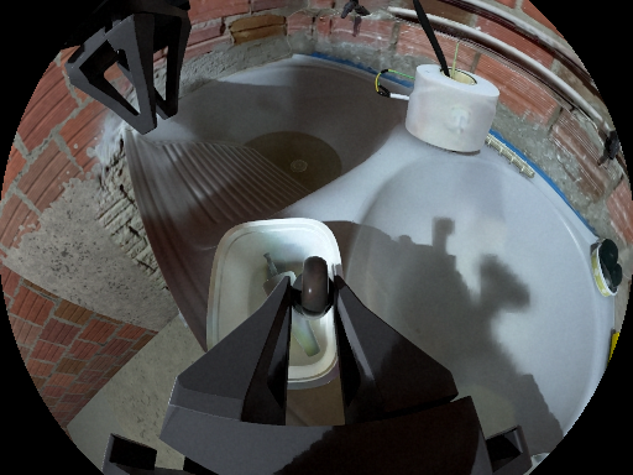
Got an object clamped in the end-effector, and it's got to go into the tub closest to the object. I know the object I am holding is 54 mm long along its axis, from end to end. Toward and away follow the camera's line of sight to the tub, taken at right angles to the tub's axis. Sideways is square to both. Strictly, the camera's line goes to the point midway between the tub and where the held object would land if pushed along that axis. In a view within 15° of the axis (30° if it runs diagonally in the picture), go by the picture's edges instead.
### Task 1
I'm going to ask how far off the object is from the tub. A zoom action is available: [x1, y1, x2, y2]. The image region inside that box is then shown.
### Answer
[170, 130, 480, 440]
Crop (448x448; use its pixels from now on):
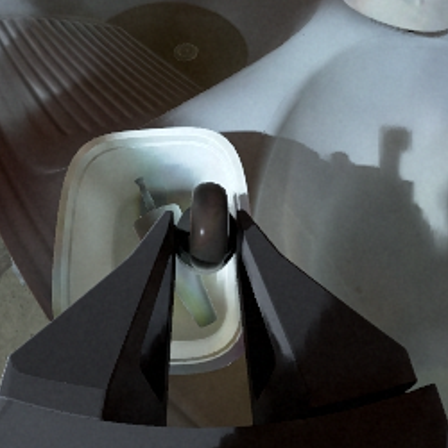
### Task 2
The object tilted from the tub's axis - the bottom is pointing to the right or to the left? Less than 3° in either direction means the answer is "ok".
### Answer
ok
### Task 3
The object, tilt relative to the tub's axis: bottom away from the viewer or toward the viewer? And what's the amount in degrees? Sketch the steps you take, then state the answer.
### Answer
Bottom at (204, 247)
50 mm back along its center line: (209, 218)
If it were straight, that would be at (196, 205)
The difference has a component of 17.5 px toward the viewer
At about 3.62 px/mm, that's 17.5 / 3.62 = 4.8 mm
Its upper end leans asin(4.8 / 50) = 6° that way, so its bottom points away from the viewer
So: 6° away
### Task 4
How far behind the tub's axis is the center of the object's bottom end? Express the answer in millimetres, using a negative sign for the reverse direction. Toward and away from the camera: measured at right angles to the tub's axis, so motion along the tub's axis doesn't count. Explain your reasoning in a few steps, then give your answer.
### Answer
Bottom at (204, 247), tub at (147, 240)
Gap along the axis ≈ 3.7 mm
Pushed straight in, it lands at (204, 248)
Its miss has a component of 33.8 px toward the viewer
Scale that way ≈ 2.25 px/mm
Offset = 33.8 / 2.25 = 15.0 mm
So: -15.0
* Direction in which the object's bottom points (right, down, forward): [-0.05, 0.43, 0.90]
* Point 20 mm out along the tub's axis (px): (137, 227)
